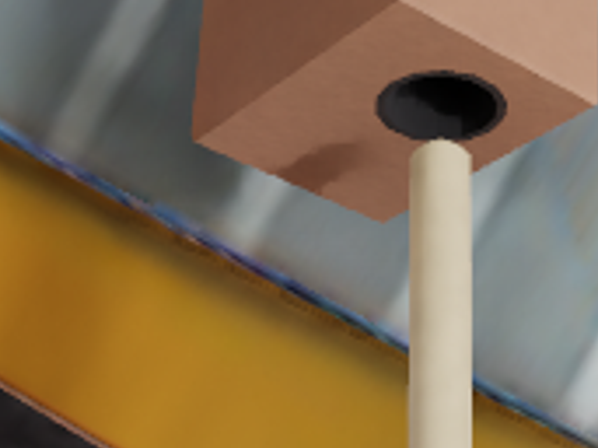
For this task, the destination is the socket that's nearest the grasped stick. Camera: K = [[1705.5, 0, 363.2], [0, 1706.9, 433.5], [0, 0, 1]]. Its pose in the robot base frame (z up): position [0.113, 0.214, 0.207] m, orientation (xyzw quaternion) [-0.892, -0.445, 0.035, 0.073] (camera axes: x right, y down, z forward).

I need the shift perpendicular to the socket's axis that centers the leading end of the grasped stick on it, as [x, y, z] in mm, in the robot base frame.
[0.3, -0.2, -1.5]
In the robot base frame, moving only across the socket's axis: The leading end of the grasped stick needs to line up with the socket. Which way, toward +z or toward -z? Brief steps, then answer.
Move to the right ≈ 0.0 mm, along [0.63, 0.77, 0.04]
Move away from the viewer ≈ 1.6 mm, along [0.19, -0.11, -0.98]
z: 0.0 × 0.04 + 1.6 × -0.98 = -1.6 mm
Final answer: -z
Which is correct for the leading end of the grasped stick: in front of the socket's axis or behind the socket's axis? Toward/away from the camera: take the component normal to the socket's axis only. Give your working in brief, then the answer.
Leading end at x=440, y=148, socket at x=440, y=108
Gap along the axis ≈ 4.6 mm
Pushed straight in, it lands at x=441, y=97
Its miss has a component of 11.1 px toward the viewer
Scale that way ≈ 7.08 px/mm
Offset = 11.1 / 7.08 = 1.6 mm
Final answer: in front
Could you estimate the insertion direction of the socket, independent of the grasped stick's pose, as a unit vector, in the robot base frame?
[-0.75, 0.62, -0.21]
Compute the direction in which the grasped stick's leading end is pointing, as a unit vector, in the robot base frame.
[-0.77, 0.60, -0.22]
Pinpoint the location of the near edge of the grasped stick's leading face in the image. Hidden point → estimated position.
x=440, y=131
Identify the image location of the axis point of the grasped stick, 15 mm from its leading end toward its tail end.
x=440, y=325
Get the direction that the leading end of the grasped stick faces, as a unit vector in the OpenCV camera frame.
[0.02, -0.93, 0.38]
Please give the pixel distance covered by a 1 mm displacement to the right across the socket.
12.8
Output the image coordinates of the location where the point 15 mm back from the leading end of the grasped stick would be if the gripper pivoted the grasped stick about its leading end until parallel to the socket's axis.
x=434, y=325
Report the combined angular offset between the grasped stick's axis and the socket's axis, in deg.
2 deg
